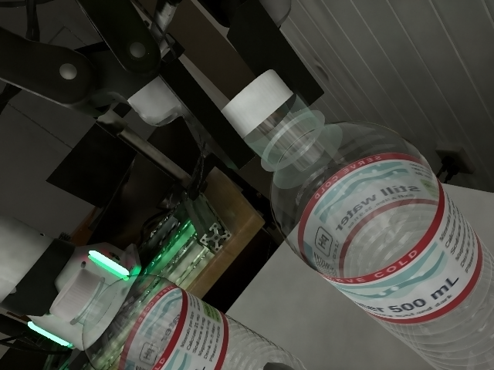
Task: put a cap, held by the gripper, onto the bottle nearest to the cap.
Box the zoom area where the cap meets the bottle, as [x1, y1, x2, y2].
[170, 50, 330, 210]
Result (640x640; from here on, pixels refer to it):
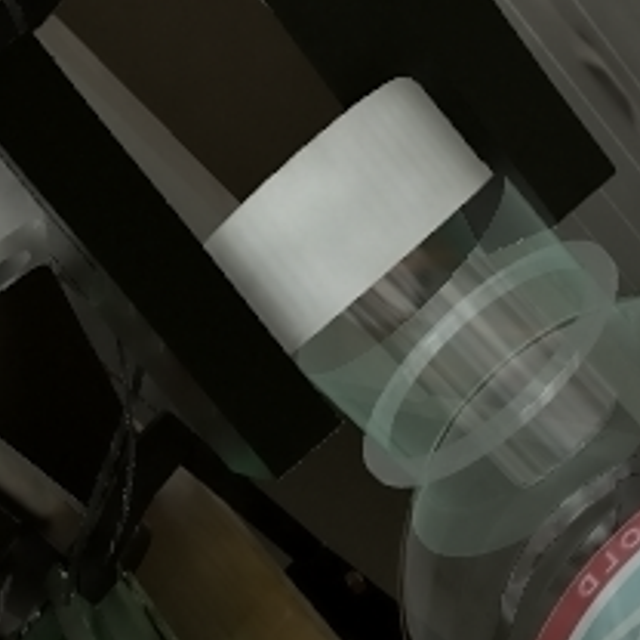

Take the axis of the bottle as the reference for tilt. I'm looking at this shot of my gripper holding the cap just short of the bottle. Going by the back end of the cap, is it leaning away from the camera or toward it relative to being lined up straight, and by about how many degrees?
Away from the camera, 15°

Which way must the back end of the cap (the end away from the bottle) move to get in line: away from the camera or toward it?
Toward it

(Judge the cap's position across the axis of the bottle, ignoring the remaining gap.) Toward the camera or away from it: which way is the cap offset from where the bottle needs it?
Away

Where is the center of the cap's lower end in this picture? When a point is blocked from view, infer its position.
x=370, y=280

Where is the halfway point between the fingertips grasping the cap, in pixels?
x=410, y=339

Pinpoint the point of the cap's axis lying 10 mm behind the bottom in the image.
x=297, y=191

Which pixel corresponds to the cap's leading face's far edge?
x=367, y=278

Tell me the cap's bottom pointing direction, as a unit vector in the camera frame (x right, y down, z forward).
[0.65, 0.74, 0.16]

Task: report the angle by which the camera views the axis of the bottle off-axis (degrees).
67

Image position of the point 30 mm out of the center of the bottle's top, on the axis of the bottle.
x=240, y=105

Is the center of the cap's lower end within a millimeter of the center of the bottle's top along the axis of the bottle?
No

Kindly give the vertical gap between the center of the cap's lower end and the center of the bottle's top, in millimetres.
11.3

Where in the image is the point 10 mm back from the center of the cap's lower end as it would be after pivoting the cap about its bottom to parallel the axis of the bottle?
x=292, y=198

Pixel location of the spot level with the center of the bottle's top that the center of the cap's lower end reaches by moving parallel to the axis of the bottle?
x=451, y=365
